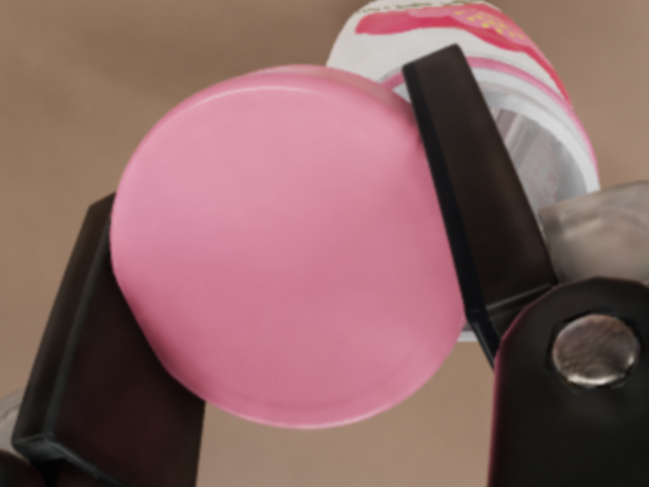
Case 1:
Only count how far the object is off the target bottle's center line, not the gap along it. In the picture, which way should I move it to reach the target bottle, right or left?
right
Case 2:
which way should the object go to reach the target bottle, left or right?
right
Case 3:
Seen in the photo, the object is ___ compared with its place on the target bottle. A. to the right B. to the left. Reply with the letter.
B
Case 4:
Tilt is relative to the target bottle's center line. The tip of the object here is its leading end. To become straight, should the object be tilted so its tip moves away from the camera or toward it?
It should be tilted so its tip moves toward the camera.
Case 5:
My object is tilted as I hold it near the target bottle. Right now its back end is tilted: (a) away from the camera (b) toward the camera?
b
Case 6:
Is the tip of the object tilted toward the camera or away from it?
away
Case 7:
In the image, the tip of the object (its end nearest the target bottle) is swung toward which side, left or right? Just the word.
right
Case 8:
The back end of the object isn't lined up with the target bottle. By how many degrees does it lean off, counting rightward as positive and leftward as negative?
-5°
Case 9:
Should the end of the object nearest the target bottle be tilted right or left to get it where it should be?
left
